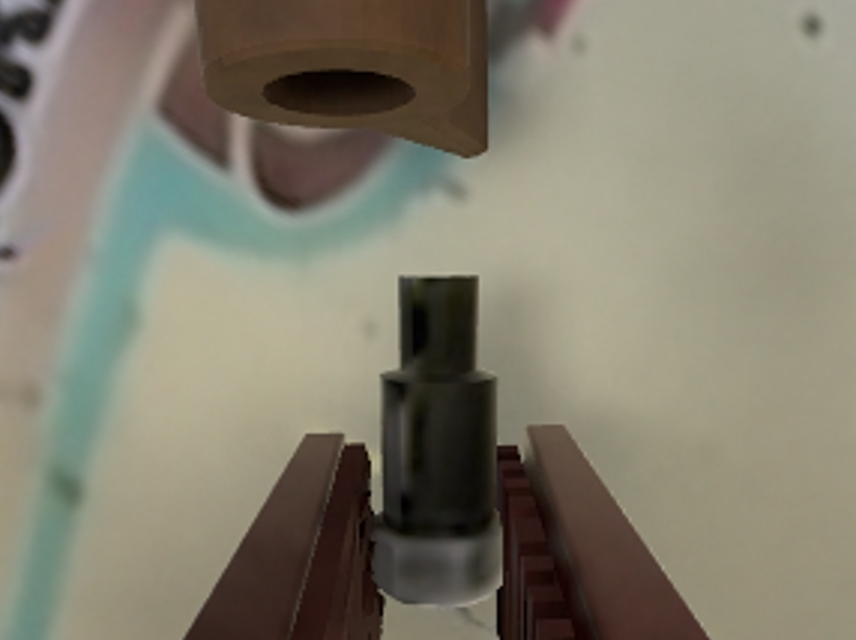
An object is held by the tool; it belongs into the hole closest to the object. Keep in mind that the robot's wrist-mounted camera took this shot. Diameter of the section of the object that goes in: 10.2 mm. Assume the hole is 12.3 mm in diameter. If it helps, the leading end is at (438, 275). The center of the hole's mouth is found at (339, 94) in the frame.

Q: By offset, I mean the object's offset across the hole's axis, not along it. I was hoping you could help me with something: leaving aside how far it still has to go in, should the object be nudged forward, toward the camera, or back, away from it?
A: back
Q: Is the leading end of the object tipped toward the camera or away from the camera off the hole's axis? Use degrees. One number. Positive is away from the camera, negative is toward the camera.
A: -6
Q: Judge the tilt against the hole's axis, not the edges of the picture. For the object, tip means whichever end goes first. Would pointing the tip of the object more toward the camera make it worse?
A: Yes
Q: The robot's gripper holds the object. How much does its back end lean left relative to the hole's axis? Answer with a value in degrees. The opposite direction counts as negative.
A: +1
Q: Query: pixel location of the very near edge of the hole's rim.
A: (333, 69)
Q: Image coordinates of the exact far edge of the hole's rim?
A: (344, 116)
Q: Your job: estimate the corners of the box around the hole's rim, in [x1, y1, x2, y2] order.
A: [260, 69, 416, 116]
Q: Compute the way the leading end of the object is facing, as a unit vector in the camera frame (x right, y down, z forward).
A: [0.00, -0.95, -0.32]
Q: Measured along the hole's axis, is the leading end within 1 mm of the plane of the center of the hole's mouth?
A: no
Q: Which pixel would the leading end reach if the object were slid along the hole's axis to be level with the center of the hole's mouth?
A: (433, 85)
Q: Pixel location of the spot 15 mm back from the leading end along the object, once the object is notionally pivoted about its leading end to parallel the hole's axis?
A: (444, 454)
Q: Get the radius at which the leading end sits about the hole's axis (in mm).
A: 7.8 mm
